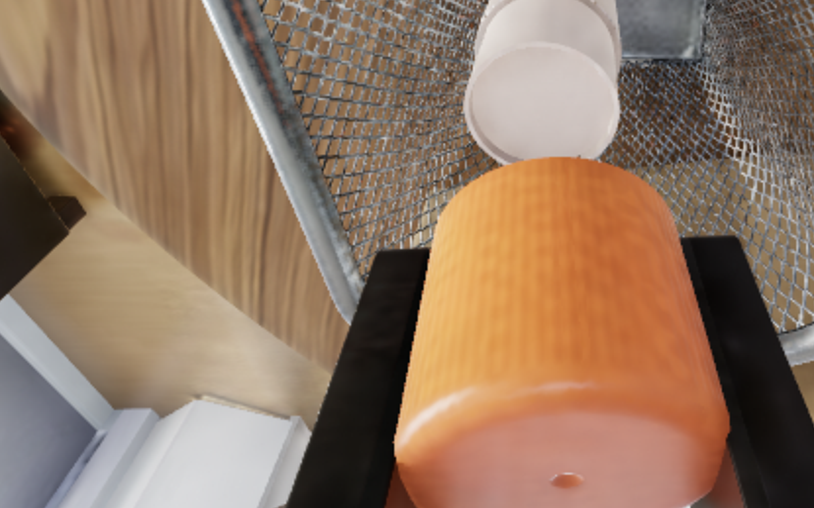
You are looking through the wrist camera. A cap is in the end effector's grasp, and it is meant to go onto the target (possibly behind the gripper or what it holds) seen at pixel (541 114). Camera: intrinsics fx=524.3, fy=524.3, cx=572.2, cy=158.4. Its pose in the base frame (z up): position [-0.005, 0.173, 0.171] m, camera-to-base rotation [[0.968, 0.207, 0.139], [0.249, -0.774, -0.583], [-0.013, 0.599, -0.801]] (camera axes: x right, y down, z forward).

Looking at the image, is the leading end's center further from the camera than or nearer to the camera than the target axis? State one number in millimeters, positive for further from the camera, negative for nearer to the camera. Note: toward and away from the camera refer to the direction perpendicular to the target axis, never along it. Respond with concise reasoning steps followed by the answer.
Leading end at (556, 250), target at (541, 114)
Gap along the axis ≈ 26.6 mm
Pushed straight on, it lands at (562, 124)
Its miss has a component of 8.7 px further from the camera
Scale that way ≈ 5.44 px/mm
Offset = 8.7 / 5.44 = 1.6 mm
=> 1.6

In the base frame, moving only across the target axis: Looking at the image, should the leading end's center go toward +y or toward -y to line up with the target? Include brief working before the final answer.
Move to the right ≈ -3.4 mm, along [0.99, 0.16, 0.00]
Move further from the camera ≈ -1.6 mm, along [0.16, -0.99, 0.00]
y: -3.4 × 0.16 + -1.6 × -0.99 = 1.0 mm
=> +y

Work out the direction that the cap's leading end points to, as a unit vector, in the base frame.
[-0.07, 0.00, -1.00]

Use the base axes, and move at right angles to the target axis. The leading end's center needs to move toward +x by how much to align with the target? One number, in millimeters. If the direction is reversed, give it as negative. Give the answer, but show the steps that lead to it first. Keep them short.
Move to the right ≈ -3.4 mm, along [0.99, 0.16, 0.00]
Move further from the camera ≈ -1.6 mm, along [0.16, -0.99, 0.00]
x: -3.4 × 0.99 + -1.6 × 0.16 = -3.6 mm
=> -3.6

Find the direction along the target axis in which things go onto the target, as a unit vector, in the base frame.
[0.00, 0.00, -1.00]
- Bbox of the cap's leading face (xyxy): [434, 155, 675, 322]
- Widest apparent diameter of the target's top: 156 px
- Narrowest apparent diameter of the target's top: 132 px
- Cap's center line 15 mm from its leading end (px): (561, 371)
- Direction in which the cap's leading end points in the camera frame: [-0.06, -0.61, 0.79]
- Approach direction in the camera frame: [0.01, -0.60, 0.80]
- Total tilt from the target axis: 4 degrees
